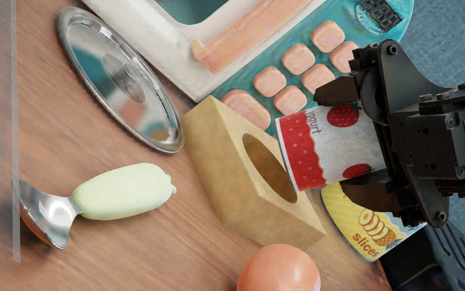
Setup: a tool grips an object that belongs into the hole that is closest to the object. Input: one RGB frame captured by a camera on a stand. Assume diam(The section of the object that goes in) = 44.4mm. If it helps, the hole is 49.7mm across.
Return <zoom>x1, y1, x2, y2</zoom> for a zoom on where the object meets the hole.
<zoom>190, 40, 390, 240</zoom>
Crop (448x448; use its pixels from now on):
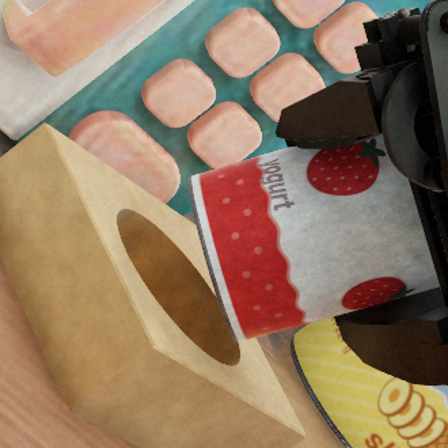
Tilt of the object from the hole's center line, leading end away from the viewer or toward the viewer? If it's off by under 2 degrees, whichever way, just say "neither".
Toward
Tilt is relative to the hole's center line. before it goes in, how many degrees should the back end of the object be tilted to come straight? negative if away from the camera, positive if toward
+10°
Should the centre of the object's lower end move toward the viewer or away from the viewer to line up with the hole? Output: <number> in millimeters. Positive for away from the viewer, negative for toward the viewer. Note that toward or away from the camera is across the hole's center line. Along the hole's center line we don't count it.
1
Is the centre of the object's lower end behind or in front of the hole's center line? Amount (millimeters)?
In front, 1 mm
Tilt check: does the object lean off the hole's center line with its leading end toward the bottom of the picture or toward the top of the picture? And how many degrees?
Up, 21 degrees
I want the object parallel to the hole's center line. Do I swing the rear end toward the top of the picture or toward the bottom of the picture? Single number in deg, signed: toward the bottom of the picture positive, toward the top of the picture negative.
-21
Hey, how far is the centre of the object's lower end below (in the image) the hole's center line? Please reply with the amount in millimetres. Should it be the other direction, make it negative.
0
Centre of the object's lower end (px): (211, 260)
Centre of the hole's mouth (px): (179, 286)
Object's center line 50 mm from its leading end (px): (401, 205)
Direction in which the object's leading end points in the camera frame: [-0.95, 0.27, 0.12]
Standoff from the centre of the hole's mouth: 11 mm
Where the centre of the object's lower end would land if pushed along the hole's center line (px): (177, 285)
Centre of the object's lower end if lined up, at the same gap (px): (213, 260)
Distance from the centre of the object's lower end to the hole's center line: 1 mm
